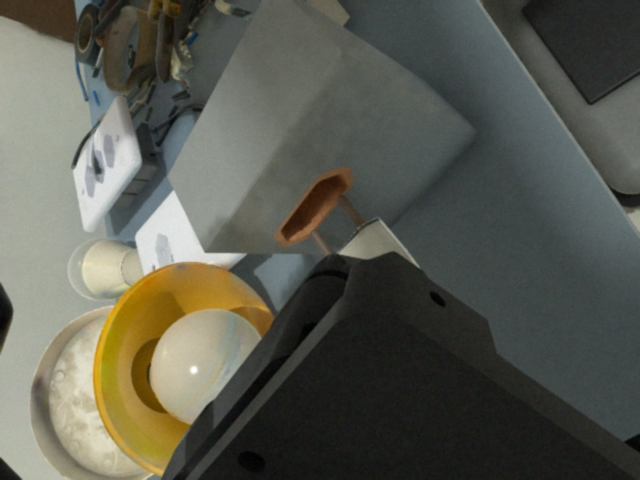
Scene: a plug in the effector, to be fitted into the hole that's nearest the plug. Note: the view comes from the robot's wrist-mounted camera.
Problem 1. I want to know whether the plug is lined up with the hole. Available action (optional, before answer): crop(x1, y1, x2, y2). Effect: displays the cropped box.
crop(270, 150, 420, 300)
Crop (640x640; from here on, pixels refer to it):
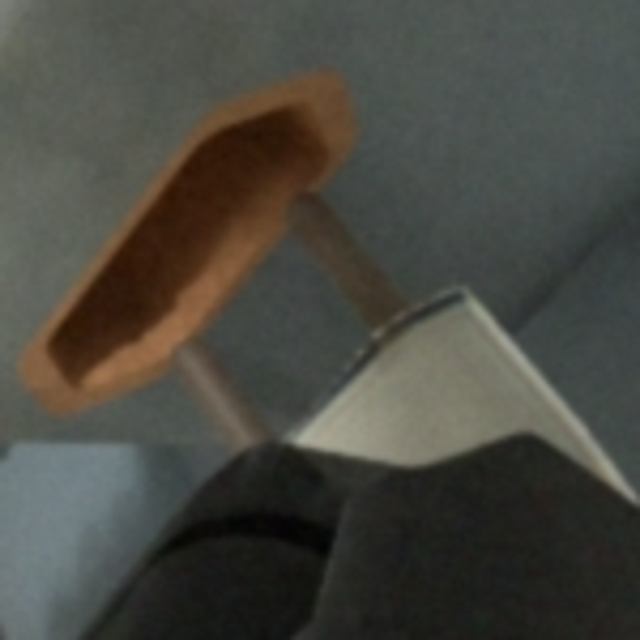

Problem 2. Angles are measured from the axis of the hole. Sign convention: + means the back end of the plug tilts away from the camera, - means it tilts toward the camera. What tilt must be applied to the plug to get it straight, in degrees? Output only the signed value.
-2

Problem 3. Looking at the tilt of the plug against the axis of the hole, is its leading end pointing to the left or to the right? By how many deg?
Left, 2 degrees

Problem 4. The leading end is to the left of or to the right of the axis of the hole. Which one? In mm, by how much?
Right, 2.8 mm

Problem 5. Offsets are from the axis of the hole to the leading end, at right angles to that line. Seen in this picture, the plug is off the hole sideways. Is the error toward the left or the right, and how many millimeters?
Toward the right, 2.8 mm

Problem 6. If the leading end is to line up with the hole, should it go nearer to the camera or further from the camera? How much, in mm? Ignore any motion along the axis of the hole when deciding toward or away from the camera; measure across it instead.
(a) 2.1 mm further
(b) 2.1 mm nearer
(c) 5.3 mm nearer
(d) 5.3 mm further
c

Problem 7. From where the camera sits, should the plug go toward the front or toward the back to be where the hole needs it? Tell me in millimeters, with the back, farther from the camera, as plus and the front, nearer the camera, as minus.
-5.3 mm

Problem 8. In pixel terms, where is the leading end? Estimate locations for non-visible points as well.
[236, 274]

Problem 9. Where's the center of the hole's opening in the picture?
[186, 253]

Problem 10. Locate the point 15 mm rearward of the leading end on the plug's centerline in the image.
[322, 385]

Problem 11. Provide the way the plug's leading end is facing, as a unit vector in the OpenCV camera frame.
[-0.54, -0.72, 0.44]

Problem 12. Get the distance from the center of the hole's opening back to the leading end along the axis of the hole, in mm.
2.0 mm

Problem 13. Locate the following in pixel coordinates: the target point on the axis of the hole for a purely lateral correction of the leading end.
[196, 268]

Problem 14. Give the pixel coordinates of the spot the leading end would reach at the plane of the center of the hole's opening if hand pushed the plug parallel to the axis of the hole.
[226, 260]

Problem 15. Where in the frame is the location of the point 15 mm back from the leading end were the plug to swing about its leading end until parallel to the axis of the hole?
[316, 388]
